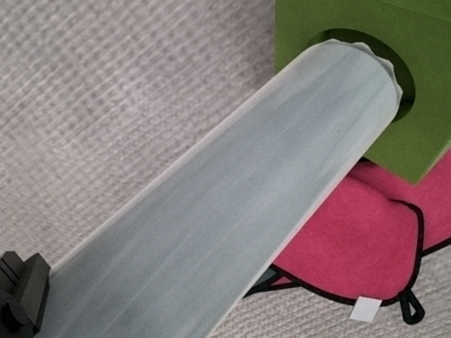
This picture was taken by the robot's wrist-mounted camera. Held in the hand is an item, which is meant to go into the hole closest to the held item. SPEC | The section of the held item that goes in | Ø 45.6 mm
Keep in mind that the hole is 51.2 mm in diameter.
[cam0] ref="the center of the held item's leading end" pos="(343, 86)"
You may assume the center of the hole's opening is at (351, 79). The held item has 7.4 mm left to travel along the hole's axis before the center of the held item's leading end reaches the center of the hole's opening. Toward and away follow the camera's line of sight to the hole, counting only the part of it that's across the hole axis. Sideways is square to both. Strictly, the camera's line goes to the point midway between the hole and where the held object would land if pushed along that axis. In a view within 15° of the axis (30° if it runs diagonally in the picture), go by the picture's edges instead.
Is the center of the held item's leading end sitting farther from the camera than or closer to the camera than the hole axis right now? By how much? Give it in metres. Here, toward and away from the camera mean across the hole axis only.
0.003 m closer
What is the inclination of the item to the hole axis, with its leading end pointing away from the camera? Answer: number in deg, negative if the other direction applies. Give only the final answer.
+11
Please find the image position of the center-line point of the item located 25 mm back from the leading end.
(311, 119)
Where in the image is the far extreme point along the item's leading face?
(316, 113)
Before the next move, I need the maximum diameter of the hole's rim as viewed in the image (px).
123
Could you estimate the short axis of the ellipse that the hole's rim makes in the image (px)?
84
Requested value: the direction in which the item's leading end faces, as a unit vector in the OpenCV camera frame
[0.72, -0.59, 0.37]
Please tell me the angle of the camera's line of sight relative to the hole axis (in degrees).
51
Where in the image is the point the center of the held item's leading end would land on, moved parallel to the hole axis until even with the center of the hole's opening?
(354, 76)
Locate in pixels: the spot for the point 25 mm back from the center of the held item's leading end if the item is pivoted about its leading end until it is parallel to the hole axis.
(305, 123)
